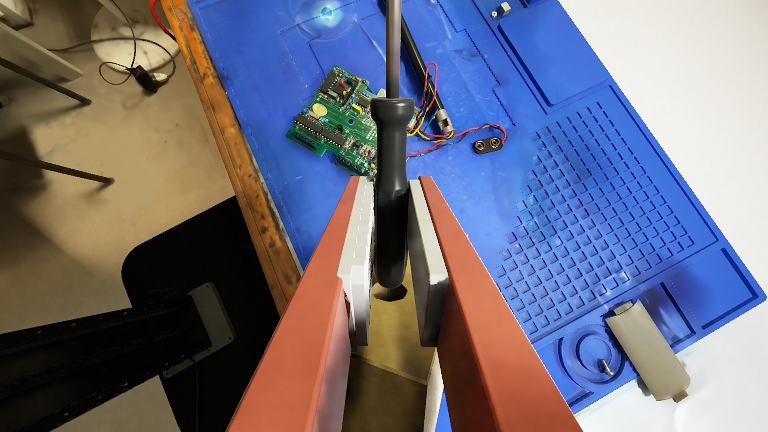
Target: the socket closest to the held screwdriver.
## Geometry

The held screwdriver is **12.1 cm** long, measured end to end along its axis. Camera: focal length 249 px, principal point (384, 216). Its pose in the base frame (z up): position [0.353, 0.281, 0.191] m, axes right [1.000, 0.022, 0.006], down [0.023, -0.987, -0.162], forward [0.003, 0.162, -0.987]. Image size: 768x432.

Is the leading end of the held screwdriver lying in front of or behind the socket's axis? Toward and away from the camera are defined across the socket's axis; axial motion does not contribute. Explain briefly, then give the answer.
Leading end at (389, 281), socket at (389, 290)
Gap along the axis ≈ 2.1 mm
Pushed straight in, it lands at (389, 286)
Its miss has a component of 4.1 px away from the viewer
Scale that way ≈ 1.57 px/mm
Offset = 4.1 / 1.57 = 2.6 mm
Answer: Behind
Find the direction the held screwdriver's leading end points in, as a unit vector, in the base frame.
[0.02, -0.78, -0.63]
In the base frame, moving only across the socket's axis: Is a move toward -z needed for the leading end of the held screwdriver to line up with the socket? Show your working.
Move to the right ≈ -0.2 mm, along [1.00, -0.01, 0.03]
Move away from the viewer ≈ -2.6 mm, along [0.03, 0.43, -0.90]
z: -0.2 × 0.03 + -2.6 × -0.9 = 2.3 mm
Answer: No
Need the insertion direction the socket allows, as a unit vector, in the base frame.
[0.00, -0.90, -0.43]
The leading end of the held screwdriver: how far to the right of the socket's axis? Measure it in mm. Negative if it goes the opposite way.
0.2
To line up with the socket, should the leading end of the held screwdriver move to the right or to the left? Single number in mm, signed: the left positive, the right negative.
0.2
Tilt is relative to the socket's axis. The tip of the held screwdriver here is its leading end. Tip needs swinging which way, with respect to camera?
Toward the camera.
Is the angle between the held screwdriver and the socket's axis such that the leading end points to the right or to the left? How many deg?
Right, 1°
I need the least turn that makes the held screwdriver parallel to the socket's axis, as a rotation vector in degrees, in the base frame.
[-14, 1, -1]
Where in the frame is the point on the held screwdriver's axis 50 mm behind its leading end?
(392, 136)
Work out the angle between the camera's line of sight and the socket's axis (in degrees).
57°
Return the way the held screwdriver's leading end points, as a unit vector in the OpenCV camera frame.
[0.00, 0.87, 0.49]
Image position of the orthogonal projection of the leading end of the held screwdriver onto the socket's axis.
(389, 285)
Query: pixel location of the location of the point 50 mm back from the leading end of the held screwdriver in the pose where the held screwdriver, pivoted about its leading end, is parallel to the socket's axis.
(394, 133)
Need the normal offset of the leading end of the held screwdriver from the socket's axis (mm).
2.6 mm
